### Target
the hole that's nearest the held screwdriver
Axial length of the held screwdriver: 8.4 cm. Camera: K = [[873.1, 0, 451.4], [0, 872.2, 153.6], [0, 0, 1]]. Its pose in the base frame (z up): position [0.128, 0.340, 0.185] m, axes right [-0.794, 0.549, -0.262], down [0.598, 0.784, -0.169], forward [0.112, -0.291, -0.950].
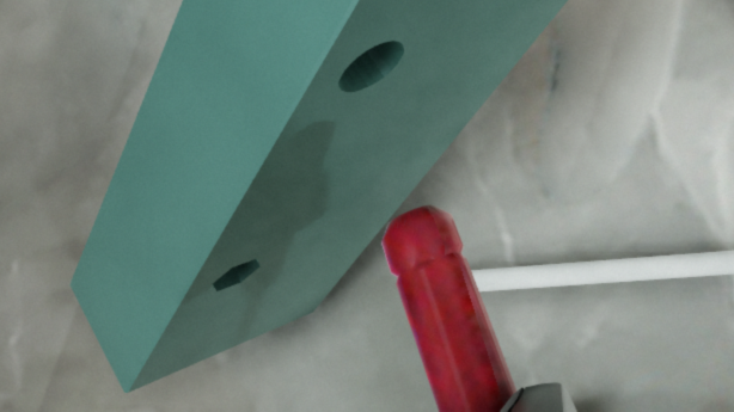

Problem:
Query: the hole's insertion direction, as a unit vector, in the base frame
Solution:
[0.00, -1.00, 0.00]
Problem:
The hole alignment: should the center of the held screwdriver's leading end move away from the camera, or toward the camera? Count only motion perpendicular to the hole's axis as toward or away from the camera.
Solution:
away
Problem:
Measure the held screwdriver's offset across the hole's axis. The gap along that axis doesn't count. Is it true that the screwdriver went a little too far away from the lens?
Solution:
No
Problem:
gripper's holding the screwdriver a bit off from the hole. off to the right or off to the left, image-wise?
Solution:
to the left
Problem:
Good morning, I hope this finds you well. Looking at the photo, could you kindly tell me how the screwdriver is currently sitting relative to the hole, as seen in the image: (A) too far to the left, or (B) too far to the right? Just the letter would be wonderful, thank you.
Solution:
A
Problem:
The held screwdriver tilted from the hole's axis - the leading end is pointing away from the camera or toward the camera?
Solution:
toward
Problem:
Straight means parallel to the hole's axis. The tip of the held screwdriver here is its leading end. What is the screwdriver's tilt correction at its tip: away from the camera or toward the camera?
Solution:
The tip needs 2° away from the camera.
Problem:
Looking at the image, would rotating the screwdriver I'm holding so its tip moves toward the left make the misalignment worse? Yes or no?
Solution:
No
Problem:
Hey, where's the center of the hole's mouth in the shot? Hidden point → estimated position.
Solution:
[372, 67]
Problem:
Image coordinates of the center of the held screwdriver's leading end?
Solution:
[410, 211]
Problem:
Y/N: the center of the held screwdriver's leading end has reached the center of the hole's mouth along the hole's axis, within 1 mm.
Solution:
no
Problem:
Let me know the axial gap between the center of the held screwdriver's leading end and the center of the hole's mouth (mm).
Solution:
21.3 mm
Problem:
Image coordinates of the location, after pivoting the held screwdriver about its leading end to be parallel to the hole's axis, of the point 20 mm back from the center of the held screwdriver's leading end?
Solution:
[516, 370]
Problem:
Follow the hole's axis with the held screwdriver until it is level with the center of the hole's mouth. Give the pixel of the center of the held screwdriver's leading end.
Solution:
[311, 61]
